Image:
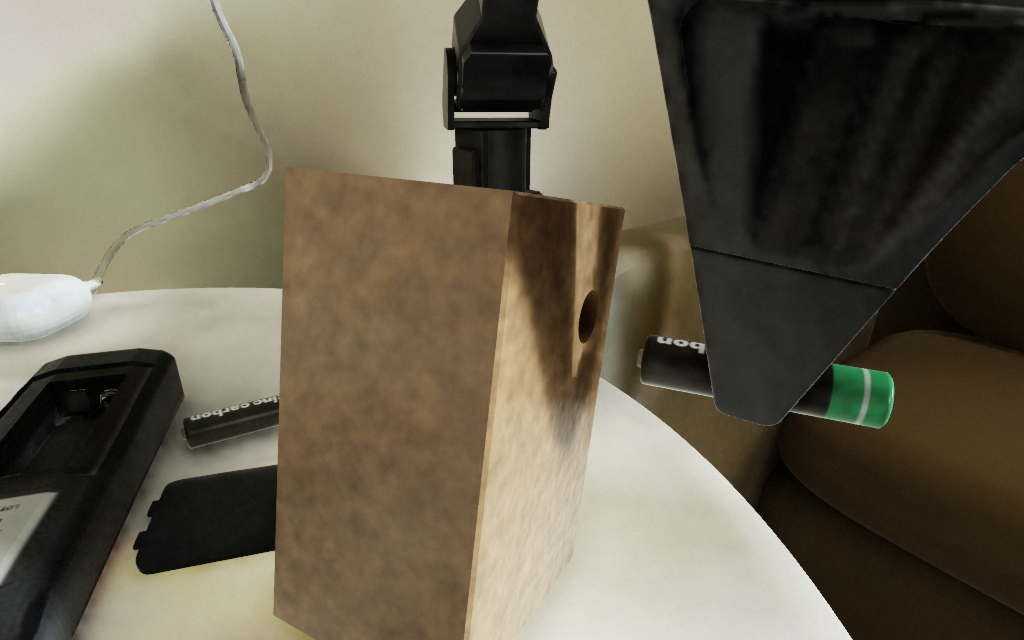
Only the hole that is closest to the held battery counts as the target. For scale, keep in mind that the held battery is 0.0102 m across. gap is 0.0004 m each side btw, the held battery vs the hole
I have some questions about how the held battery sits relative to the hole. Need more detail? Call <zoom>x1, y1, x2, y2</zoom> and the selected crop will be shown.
<zoom>500, 230, 720, 450</zoom>
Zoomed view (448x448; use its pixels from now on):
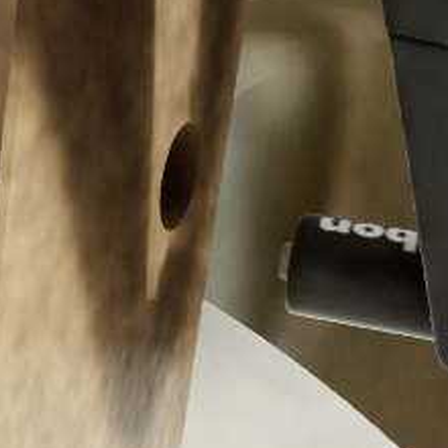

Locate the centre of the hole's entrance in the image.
[180, 176]

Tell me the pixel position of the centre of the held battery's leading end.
[282, 260]

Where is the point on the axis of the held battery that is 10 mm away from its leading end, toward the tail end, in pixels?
[384, 277]

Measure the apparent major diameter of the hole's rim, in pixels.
111 px

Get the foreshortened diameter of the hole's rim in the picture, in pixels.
33 px

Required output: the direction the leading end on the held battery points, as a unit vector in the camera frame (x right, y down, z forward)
[-0.93, -0.15, 0.33]

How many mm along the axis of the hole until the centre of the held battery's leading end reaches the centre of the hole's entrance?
10.6 mm

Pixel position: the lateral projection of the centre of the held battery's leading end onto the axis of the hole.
[283, 197]

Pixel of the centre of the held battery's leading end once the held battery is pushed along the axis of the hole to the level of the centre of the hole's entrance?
[183, 238]

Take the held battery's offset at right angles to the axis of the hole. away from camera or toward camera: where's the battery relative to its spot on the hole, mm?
away from camera, 5.8 mm

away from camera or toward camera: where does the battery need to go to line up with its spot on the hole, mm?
toward camera, 5.8 mm

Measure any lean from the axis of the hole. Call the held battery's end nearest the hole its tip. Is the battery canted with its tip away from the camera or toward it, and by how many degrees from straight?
Tip toward the camera, 6°

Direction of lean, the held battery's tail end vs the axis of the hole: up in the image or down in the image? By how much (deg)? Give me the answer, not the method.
up, 3 degrees
